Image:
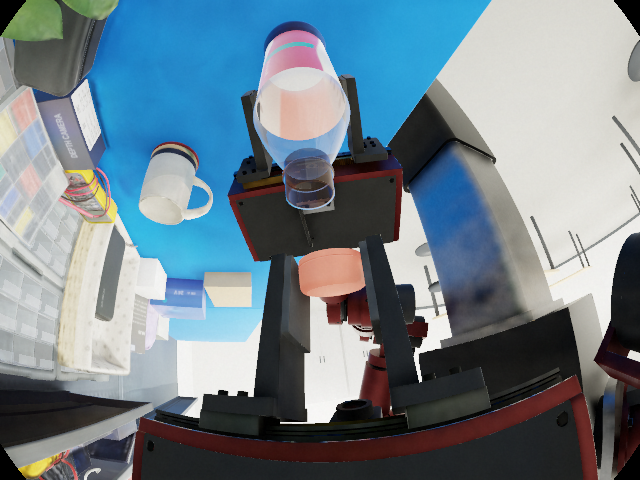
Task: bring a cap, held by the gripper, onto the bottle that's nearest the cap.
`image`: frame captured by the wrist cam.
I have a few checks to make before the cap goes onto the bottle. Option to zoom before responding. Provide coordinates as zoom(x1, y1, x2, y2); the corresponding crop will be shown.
zoom(240, 150, 420, 330)
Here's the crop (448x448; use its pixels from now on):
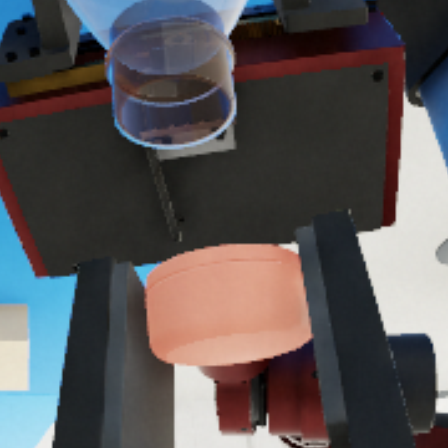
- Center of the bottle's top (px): (175, 114)
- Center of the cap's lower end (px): (224, 272)
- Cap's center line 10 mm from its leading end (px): (231, 324)
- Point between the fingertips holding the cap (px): (228, 288)
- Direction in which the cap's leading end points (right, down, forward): [-0.11, -0.91, 0.40]
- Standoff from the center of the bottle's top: 34 mm
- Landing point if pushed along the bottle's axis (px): (202, 122)
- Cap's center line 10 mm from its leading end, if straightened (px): (232, 322)
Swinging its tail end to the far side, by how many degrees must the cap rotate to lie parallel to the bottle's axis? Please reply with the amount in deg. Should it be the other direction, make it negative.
-4
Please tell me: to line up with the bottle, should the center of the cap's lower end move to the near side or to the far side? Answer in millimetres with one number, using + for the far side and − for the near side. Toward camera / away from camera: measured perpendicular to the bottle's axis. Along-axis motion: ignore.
-4
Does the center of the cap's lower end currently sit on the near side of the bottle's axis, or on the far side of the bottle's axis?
Far side
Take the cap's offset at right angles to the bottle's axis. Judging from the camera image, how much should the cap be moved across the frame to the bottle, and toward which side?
5 mm toward the left
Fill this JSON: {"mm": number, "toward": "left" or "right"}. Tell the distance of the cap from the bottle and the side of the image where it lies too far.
{"mm": 5, "toward": "right"}
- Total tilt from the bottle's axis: 4°
